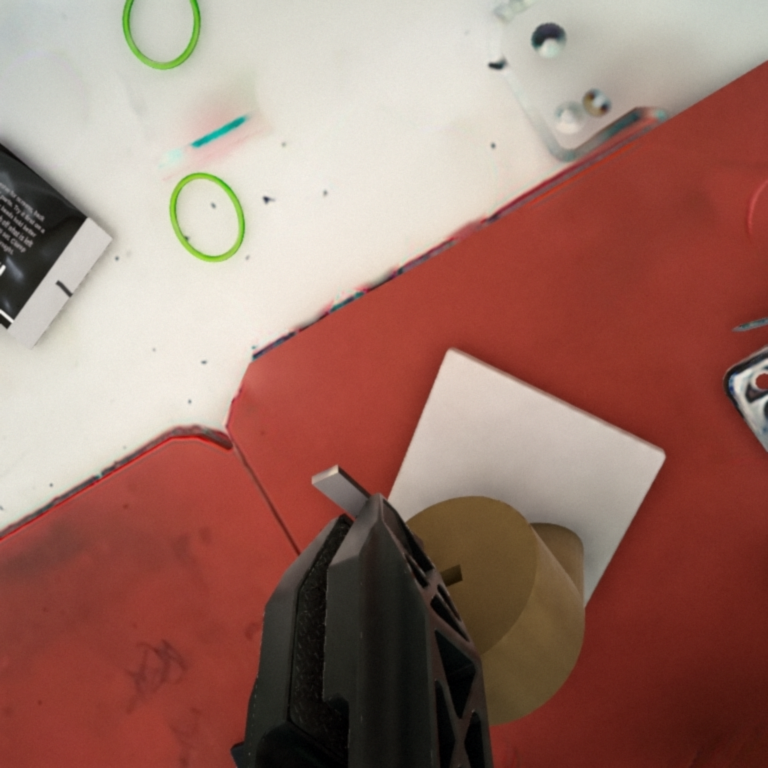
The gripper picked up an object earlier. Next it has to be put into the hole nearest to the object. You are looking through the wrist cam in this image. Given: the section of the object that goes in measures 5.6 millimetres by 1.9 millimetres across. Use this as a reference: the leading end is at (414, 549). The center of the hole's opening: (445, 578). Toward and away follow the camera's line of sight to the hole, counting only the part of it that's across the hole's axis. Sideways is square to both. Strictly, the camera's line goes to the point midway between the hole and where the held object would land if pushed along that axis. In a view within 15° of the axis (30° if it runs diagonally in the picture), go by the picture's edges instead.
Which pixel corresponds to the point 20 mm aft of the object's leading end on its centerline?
(359, 502)
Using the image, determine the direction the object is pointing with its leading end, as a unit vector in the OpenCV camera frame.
[0.56, 0.58, 0.59]
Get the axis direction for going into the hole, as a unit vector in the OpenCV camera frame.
[0.50, 0.63, 0.59]
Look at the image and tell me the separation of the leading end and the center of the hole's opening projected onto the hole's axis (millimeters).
13.7
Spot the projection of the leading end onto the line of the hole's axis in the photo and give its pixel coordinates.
(415, 546)
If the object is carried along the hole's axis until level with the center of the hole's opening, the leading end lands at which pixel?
(444, 581)
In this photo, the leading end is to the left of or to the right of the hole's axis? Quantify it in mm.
0.5 mm left
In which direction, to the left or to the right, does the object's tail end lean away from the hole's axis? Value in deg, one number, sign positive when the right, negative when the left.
-5
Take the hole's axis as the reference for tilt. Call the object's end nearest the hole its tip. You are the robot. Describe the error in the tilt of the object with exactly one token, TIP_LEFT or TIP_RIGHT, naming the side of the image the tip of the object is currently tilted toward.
TIP_RIGHT
